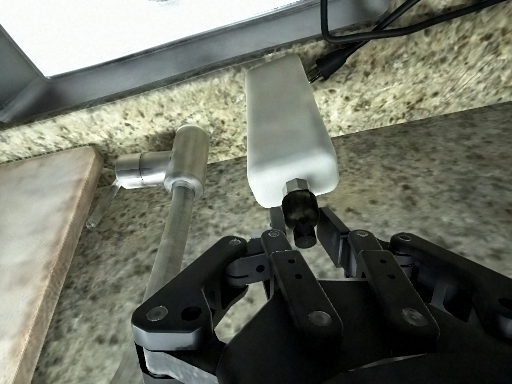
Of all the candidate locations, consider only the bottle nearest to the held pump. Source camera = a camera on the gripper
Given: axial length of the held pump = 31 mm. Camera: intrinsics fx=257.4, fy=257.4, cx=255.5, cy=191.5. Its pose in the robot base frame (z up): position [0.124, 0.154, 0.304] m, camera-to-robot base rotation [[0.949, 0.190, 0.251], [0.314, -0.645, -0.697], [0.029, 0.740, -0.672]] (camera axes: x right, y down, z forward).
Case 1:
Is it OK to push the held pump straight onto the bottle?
No. Shift the held pump 3 mm away from the camera. Then guide it straight on.
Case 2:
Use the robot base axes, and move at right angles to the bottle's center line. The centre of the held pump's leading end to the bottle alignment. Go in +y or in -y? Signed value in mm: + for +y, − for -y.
-3
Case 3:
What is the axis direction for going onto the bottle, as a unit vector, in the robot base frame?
[0.00, 0.00, -1.00]
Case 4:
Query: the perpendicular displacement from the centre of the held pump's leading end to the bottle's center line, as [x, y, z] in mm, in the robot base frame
[1.4, -2.7, 0.0]
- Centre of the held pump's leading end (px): (298, 202)
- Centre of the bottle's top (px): (297, 197)
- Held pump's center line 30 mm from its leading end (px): (305, 242)
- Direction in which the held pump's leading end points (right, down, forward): [-0.02, -0.76, 0.65]
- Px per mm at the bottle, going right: 1.5
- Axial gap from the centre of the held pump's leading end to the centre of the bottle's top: 7 mm
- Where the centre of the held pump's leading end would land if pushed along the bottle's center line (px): (297, 194)
